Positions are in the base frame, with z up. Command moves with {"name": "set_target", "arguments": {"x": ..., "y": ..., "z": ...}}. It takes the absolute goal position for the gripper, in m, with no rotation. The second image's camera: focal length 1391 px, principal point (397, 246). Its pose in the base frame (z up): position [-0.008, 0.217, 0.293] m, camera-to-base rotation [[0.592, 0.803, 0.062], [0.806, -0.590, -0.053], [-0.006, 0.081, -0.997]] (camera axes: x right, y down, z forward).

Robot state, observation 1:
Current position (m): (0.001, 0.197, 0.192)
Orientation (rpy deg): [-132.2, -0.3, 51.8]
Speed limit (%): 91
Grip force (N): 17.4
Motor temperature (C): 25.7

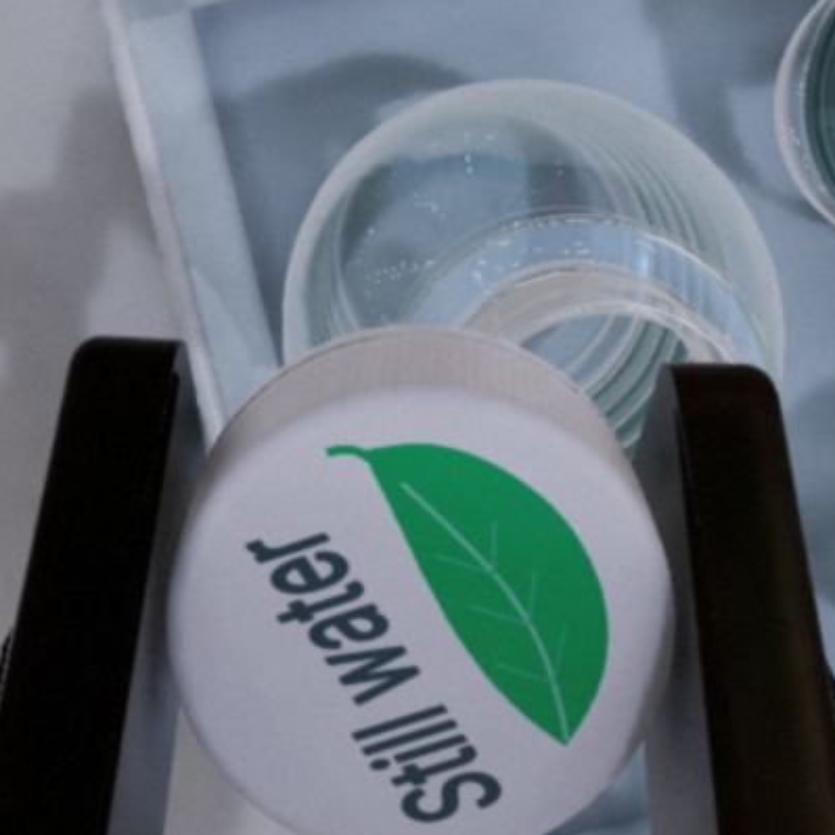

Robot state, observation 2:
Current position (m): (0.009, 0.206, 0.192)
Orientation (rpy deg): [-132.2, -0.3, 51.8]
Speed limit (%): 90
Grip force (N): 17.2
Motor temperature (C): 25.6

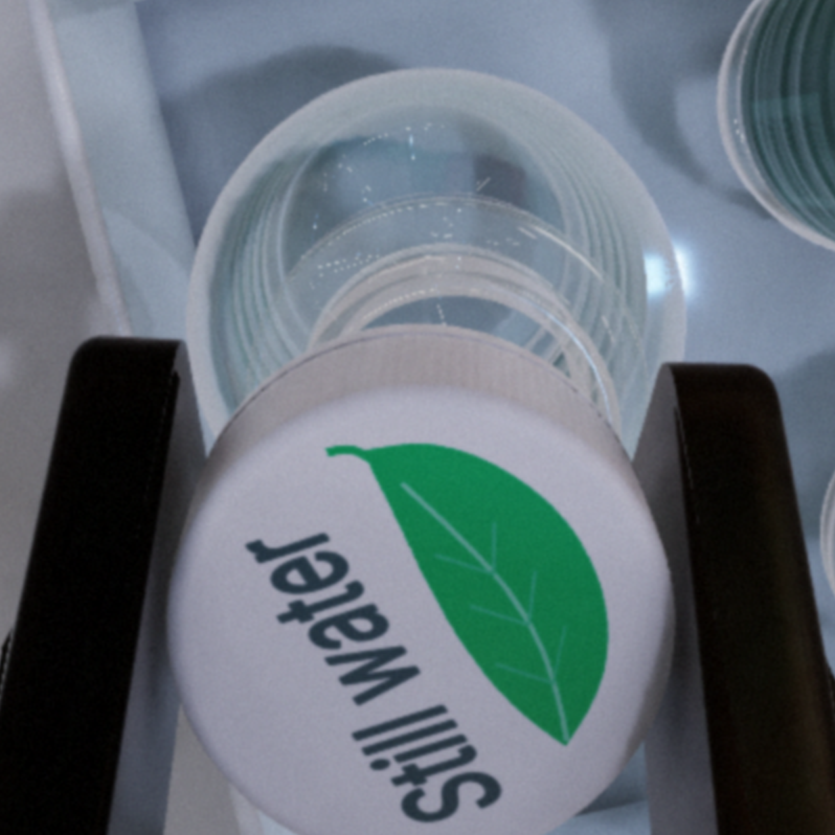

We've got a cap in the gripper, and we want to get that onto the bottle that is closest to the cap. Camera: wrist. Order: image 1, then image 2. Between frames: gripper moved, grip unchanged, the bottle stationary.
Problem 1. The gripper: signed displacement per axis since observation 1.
(0.008, 0.009, 0.000)
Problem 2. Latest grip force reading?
17.2 N
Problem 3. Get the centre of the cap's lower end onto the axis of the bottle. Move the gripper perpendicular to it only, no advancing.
{"name": "set_target", "arguments": {"x": 0.005, "y": 0.212, "z": 0.192}}
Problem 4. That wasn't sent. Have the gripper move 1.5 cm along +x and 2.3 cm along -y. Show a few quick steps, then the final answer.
Now at (0.009, 0.206, 0.192)
Move by (0.015, -0.023, 0.000)
x: 0.009 + 0.015 = 0.024
y: 0.206 - 0.023 = 0.183
z: 0.192 + 0.000 = 0.192
Final answer: {"name": "set_target", "arguments": {"x": 0.024, "y": 0.183, "z": 0.192}}
